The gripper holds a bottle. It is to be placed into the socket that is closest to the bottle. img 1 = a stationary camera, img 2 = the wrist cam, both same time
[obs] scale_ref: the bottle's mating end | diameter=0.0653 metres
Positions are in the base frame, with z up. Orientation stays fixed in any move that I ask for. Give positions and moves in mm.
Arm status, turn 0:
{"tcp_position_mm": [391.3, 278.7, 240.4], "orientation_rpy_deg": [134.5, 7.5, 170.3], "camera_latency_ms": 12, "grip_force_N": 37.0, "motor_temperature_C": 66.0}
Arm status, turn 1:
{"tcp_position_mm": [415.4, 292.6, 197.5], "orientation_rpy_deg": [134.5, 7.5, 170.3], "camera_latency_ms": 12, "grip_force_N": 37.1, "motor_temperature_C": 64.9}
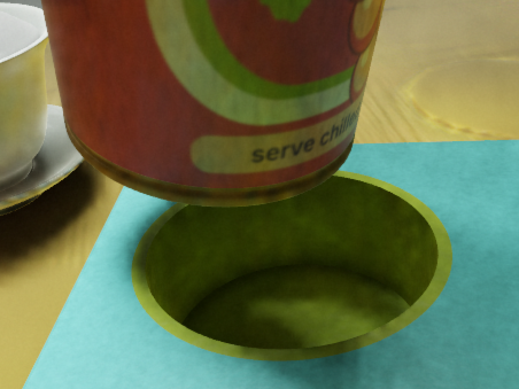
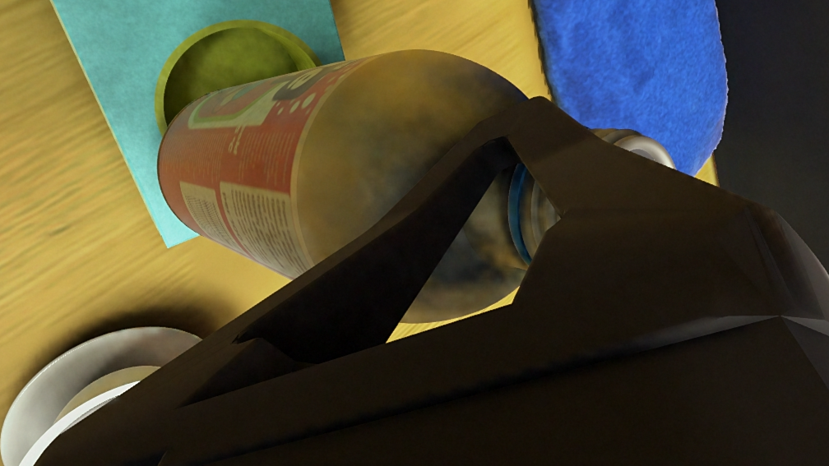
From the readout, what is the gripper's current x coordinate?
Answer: 415.4 mm
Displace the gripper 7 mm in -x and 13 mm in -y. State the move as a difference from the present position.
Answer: [-7.0, -13.0, 0.0]
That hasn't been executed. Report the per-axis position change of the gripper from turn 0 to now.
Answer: [24.1, 13.9, -42.9]
